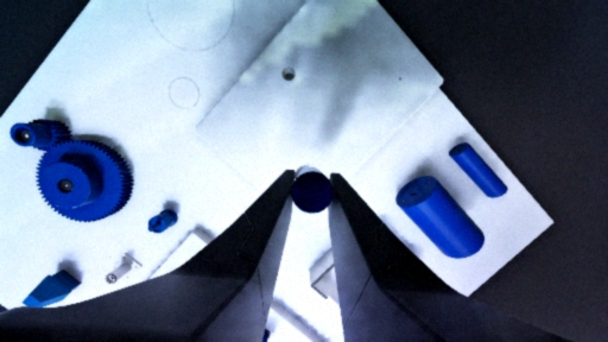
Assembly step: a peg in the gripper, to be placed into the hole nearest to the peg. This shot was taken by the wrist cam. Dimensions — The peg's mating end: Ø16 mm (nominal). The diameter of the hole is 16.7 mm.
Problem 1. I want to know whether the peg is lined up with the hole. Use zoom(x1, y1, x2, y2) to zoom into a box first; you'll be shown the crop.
zoom(240, 130, 360, 250)
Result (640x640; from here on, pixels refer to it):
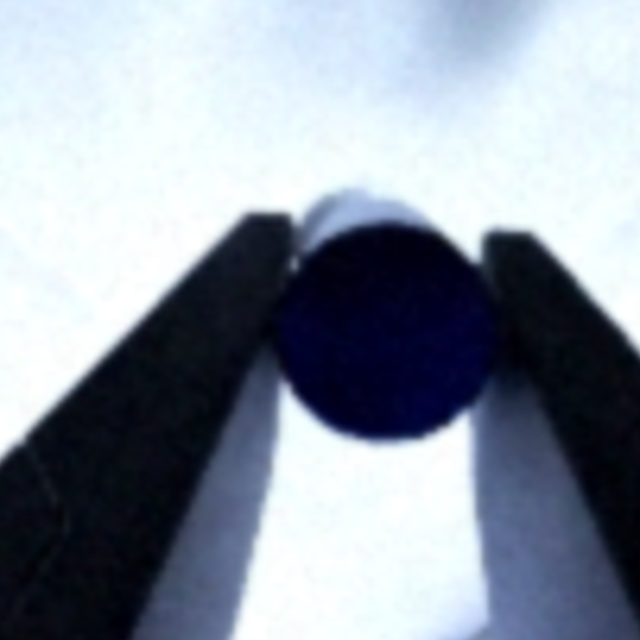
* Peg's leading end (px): (376,265)
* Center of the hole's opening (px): (354,246)
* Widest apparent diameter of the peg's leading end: 139 px
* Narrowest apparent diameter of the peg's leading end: 136 px
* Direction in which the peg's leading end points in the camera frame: [0.02, -0.05, 1.00]

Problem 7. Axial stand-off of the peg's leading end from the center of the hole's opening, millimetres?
Hard to tell when looking along the axis: roughly 18 to 34 mm. A look from the side would help.
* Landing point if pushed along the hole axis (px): (363,227)
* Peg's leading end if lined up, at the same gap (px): (364,288)
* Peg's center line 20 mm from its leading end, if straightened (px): (389,305)

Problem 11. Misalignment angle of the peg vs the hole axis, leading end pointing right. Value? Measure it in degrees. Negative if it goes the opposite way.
+3

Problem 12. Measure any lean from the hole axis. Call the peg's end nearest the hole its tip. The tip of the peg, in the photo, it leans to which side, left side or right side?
right

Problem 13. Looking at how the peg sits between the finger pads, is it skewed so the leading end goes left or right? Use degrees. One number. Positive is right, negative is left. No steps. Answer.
+1

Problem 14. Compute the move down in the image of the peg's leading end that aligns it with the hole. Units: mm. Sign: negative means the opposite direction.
+3

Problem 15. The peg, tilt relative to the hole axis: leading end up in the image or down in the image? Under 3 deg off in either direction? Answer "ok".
Down

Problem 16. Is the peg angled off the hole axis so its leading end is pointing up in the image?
No
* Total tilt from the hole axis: 7 deg
